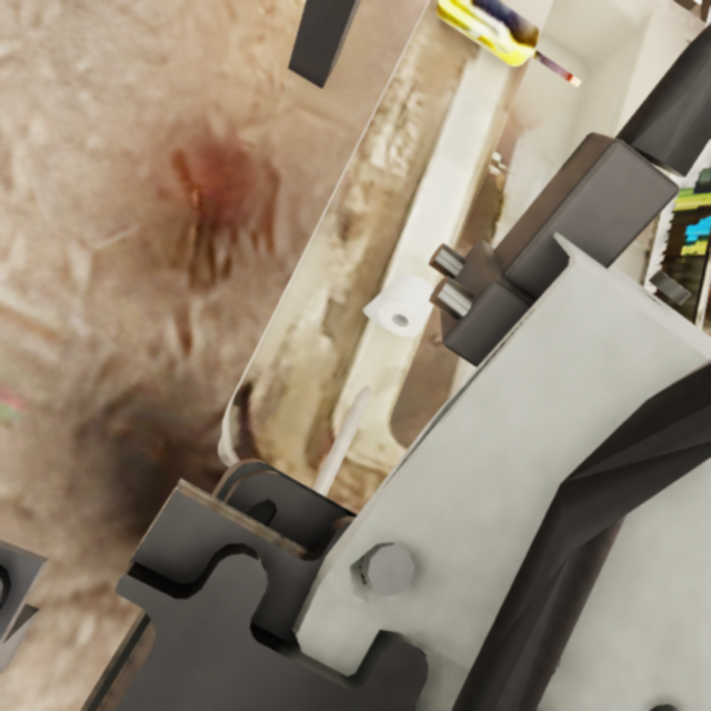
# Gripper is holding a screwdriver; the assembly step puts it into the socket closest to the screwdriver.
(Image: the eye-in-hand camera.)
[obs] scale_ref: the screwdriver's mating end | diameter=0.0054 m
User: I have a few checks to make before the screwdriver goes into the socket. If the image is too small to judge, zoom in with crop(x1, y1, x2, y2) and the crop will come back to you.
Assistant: crop(290, 280, 460, 450)
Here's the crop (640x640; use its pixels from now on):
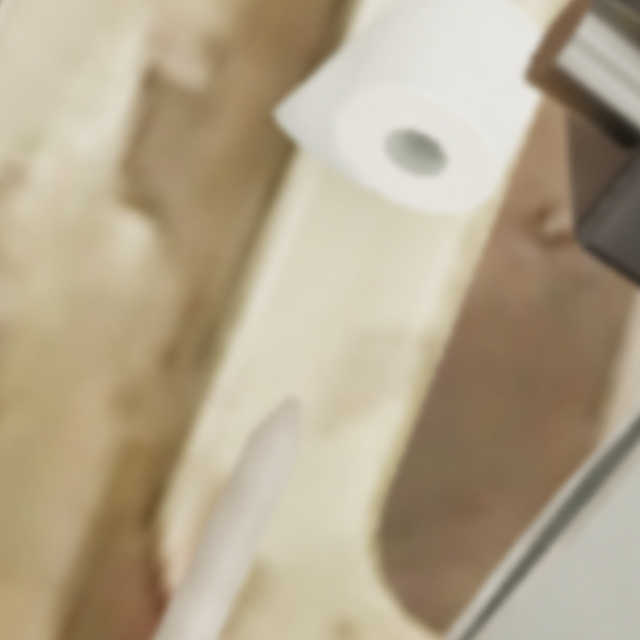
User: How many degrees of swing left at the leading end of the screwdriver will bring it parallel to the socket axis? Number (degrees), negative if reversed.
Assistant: -0.9
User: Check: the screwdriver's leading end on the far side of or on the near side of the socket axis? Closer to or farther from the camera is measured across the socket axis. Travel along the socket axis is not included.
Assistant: far side
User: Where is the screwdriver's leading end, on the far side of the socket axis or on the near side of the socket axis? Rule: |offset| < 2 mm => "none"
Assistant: far side
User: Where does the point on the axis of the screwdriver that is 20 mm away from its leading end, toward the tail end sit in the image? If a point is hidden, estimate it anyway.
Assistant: (217, 566)
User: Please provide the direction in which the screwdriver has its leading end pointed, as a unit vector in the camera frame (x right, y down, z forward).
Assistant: [0.38, -0.76, 0.53]
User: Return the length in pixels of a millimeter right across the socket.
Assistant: 9.5
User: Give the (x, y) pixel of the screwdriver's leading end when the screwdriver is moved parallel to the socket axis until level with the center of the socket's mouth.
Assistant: (407, 172)
